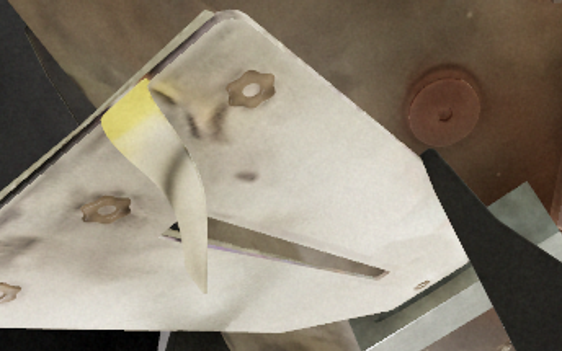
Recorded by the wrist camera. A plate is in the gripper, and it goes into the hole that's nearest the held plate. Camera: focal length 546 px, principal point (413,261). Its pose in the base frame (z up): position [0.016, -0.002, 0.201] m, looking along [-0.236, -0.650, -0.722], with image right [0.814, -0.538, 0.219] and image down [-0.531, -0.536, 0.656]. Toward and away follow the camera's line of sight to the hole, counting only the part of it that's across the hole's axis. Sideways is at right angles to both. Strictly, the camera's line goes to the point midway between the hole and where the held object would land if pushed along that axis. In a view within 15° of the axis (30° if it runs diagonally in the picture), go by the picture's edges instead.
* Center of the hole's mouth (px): (433,286)
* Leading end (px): (430,284)
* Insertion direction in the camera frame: [0.42, 0.25, 0.87]
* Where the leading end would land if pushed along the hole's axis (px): (432,285)
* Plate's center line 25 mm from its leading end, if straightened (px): (405,270)
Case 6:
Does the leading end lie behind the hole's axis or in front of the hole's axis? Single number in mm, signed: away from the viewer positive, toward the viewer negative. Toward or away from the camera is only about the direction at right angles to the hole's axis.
0
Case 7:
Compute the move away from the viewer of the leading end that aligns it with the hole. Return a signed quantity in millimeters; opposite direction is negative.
0
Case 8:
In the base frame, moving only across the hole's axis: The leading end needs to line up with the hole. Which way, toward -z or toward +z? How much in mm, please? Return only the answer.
1 mm +z
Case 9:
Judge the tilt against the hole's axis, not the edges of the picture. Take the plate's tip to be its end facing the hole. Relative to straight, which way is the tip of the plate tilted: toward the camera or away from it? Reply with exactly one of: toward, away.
away
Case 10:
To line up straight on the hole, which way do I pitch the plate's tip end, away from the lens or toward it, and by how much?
Toward the lens, 7°
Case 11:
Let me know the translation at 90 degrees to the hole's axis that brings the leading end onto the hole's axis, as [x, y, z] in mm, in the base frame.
[-0.1, -0.2, 0.6]
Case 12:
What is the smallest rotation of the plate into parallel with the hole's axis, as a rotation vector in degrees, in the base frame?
[-9, 0, -1]
